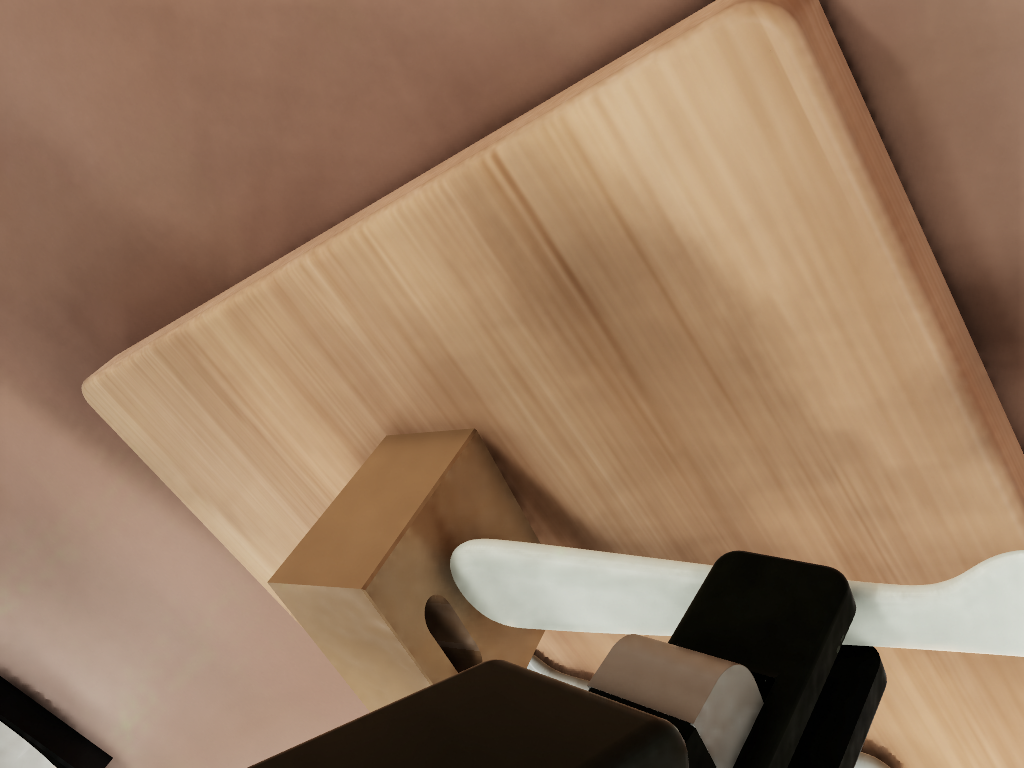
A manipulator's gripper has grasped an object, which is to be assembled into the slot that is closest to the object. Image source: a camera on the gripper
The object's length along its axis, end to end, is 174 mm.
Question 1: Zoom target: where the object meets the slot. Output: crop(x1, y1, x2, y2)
crop(380, 358, 790, 768)
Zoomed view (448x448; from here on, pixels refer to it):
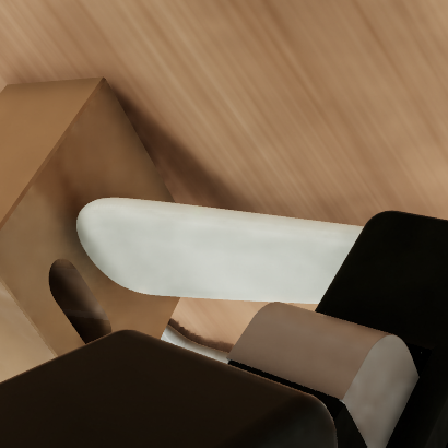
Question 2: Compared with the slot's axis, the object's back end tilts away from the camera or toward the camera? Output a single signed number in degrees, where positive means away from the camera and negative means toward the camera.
-1
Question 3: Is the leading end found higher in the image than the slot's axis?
yes
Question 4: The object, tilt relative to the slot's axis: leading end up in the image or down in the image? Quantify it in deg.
up, 1°
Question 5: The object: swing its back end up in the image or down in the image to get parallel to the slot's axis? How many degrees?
up, 1°
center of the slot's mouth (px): (81, 307)
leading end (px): (87, 243)
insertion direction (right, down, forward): [-0.81, 0.09, 0.58]
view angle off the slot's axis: 51°
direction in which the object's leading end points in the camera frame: [-0.79, 0.08, 0.60]
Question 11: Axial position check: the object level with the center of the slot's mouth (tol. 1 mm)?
yes
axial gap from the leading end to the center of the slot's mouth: 0.3 mm
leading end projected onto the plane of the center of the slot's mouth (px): (86, 243)
